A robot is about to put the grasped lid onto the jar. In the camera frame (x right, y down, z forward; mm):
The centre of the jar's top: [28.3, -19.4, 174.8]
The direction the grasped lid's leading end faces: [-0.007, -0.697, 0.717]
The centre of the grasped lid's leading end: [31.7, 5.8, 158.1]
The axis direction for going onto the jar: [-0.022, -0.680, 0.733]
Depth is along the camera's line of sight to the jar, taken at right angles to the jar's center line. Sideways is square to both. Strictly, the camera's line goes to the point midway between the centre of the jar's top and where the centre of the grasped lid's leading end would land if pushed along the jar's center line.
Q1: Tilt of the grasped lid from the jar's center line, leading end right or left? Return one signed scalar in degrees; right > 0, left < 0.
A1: 1
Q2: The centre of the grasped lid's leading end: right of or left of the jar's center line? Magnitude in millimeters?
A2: right, 0.5 mm
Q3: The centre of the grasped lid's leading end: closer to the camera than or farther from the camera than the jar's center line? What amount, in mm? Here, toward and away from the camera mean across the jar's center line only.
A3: farther, 7.6 mm
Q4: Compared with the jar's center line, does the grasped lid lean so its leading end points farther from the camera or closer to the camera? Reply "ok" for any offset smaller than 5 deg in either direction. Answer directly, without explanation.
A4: ok
